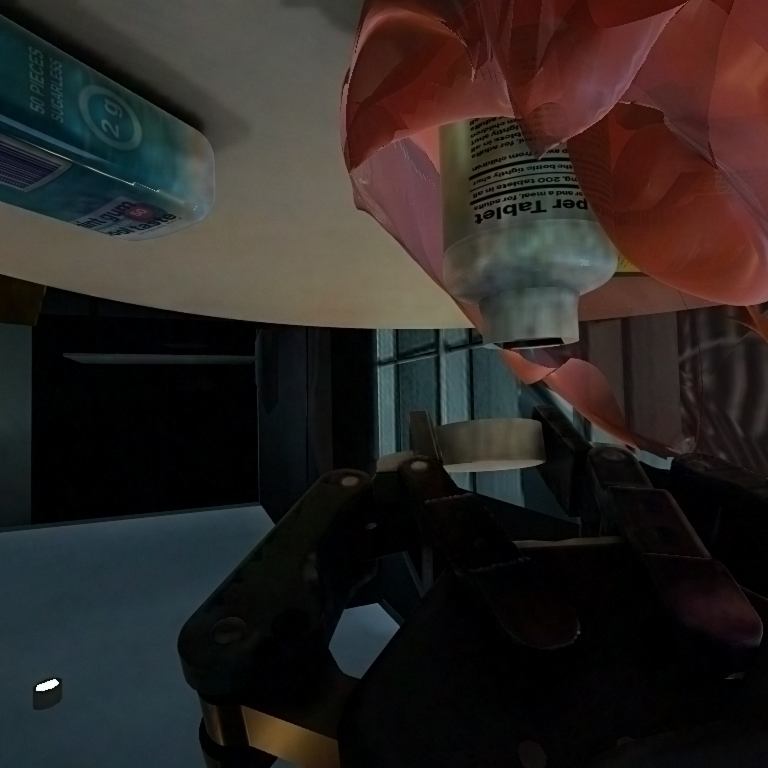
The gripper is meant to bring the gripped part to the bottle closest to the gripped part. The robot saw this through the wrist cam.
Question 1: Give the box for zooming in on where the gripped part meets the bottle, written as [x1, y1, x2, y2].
[320, 260, 630, 570]
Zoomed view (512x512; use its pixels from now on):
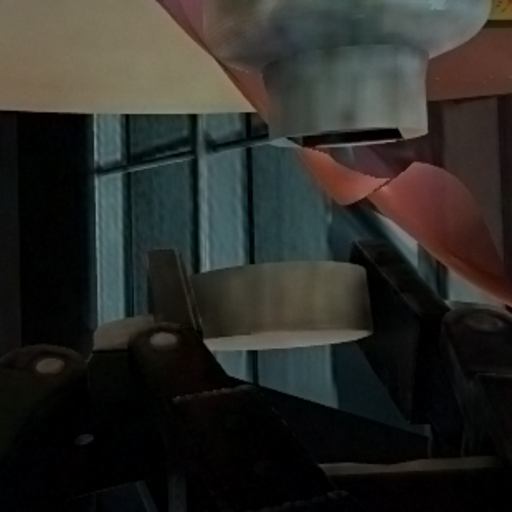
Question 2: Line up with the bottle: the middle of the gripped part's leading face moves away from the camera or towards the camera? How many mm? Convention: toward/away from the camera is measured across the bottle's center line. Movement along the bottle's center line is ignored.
Can't tell exactly from this view: somewhere between 12.0 mm towards and 0.0 mm. A closer look or another angle would help.
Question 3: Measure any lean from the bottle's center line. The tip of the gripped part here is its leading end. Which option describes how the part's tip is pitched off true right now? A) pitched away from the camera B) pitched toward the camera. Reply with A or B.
A
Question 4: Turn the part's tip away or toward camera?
toward
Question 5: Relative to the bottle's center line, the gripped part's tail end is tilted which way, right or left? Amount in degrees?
4 degrees right
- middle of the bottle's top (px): (346, 138)
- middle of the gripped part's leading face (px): (268, 279)
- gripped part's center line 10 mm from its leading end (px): (273, 327)
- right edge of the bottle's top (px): (428, 133)
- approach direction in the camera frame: [-0.04, -1.00, 0.04]
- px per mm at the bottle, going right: 5.1
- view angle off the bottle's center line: 84 degrees
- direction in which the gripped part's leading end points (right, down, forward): [-0.05, -0.96, 0.27]
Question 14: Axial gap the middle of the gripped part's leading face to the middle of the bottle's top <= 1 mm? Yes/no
no
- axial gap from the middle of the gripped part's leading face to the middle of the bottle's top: 28.5 mm
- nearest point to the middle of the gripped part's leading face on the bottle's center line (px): (353, 278)
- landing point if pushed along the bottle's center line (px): (262, 144)
